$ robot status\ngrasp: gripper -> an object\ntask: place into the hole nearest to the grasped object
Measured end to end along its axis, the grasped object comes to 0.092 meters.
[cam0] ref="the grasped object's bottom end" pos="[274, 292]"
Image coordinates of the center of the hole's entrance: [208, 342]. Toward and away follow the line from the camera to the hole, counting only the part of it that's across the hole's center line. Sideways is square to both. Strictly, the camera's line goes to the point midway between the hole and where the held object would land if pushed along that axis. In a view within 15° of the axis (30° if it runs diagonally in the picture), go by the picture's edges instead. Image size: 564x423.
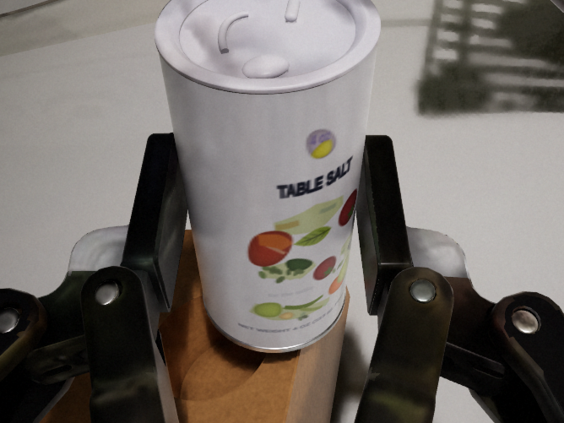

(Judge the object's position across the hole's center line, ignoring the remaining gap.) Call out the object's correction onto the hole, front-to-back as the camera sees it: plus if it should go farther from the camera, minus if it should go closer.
+14.9 mm

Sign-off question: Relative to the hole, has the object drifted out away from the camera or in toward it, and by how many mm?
In toward the camera, 14.9 mm

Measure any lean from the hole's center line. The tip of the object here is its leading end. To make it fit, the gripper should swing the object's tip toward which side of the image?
Right

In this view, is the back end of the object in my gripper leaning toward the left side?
No

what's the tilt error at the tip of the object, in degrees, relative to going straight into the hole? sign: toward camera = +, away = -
-11°

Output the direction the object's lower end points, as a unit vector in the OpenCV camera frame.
[0.01, 0.64, 0.77]

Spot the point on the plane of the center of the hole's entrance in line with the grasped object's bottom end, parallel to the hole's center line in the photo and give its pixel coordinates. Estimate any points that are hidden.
[294, 335]

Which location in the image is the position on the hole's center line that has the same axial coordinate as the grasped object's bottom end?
[182, 301]
